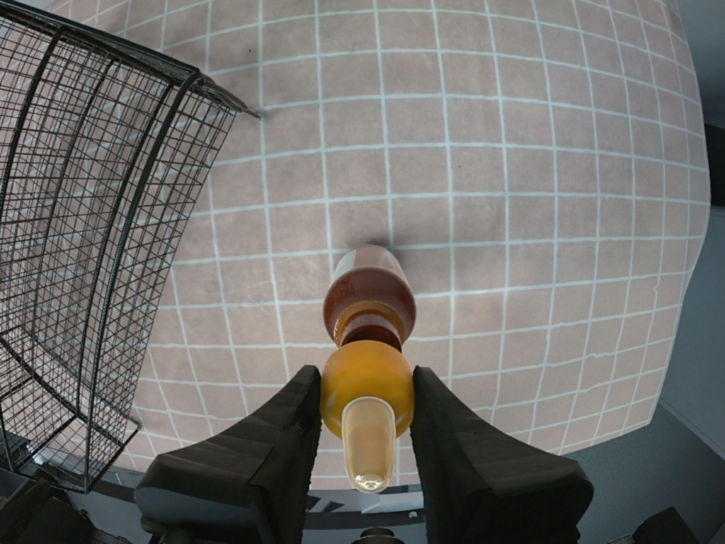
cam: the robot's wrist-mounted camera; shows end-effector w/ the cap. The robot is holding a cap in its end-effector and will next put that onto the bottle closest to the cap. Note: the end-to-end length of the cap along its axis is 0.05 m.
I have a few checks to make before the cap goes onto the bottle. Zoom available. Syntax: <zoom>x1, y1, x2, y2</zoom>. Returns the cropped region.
<zoom>250, 280, 480, 510</zoom>
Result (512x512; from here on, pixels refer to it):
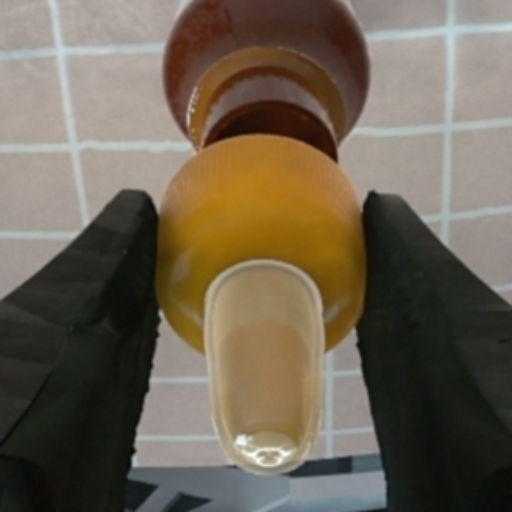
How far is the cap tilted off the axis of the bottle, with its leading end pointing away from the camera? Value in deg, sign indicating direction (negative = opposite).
+1
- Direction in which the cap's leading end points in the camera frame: [0.01, -0.21, 0.98]
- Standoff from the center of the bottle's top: 16.7 mm
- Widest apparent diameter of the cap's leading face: 202 px
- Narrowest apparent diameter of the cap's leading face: 171 px
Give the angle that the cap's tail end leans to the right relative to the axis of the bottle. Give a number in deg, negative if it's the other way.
0
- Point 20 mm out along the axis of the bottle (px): [271, 220]
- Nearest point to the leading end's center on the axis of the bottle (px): [271, 210]
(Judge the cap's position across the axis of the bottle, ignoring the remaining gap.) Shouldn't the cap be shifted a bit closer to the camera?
Yes
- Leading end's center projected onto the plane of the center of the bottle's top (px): [259, 177]
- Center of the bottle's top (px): [269, 163]
